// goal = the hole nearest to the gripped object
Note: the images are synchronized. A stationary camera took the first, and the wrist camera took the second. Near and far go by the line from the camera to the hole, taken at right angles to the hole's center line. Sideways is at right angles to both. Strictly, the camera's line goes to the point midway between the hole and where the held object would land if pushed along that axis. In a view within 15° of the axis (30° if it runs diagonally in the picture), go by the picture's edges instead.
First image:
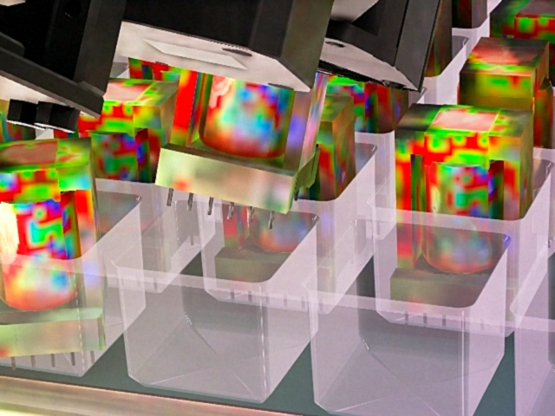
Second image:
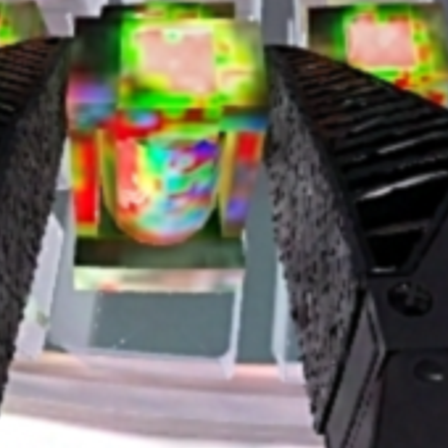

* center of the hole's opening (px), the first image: (217, 239)
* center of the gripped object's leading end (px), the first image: (233, 202)
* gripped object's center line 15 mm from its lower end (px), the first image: (243, 143)
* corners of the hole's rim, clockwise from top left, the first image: (106, 264), (174, 199), (322, 214), (265, 284)
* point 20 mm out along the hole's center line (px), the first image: (212, 163)
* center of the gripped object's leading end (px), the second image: (156, 229)
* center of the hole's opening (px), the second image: (146, 264)
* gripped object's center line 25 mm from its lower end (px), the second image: (161, 159)
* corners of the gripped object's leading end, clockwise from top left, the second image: (98, 170), (214, 172), (221, 294), (92, 292)
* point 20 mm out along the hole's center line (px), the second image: (131, 232)
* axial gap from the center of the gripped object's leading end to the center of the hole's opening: 7.7 mm
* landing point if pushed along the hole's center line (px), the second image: (161, 242)
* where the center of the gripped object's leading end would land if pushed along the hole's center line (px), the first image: (235, 231)
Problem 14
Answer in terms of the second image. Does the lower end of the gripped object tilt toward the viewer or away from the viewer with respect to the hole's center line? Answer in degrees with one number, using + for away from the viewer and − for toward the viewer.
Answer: -6
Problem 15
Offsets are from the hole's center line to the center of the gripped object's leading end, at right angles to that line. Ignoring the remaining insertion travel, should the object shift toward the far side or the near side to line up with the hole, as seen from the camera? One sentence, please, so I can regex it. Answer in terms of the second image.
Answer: It should shift toward the near side.
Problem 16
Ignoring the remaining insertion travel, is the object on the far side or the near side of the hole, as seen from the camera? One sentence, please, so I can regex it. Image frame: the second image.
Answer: It is on the far side.
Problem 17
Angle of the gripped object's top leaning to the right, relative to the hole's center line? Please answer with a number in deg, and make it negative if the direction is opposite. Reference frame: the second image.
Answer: 14
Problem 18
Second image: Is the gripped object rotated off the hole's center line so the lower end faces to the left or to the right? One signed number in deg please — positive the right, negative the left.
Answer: -14
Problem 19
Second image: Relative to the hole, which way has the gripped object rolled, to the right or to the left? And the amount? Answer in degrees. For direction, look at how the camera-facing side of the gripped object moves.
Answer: 8 deg right
